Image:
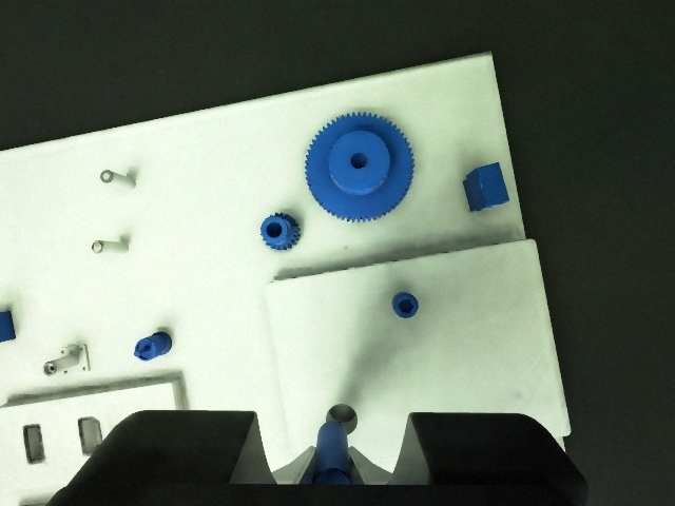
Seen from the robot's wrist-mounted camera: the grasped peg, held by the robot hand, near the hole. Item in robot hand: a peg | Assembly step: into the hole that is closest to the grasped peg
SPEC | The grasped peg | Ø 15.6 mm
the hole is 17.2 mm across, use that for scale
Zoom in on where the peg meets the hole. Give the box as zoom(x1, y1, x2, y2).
zoom(250, 336, 420, 506)
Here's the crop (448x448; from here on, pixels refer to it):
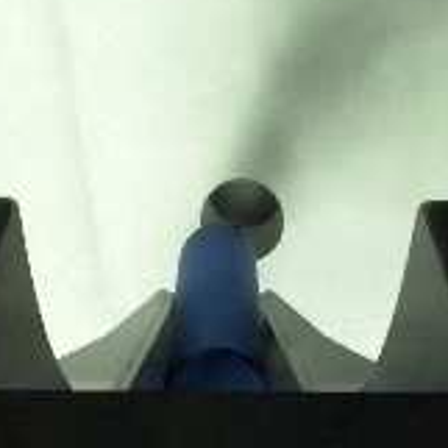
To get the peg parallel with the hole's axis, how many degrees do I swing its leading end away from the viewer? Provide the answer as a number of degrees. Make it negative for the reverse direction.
-9
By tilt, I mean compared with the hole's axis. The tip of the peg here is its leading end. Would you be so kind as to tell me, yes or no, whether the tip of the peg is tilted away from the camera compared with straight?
Yes
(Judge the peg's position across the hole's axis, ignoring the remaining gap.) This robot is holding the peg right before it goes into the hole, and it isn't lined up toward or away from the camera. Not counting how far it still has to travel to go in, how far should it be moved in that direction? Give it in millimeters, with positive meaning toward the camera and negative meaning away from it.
+6 mm
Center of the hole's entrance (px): [242, 220]
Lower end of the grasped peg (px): [217, 264]
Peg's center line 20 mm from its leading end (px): [216, 311]
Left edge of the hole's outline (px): [200, 214]
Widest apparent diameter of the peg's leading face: 85 px
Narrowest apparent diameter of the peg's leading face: 78 px
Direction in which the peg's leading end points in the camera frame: [-0.01, 0.17, 0.99]
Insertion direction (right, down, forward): [0.06, 0.02, 1.00]
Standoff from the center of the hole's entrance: 7 mm
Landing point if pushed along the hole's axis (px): [220, 245]
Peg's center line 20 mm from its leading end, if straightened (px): [208, 330]
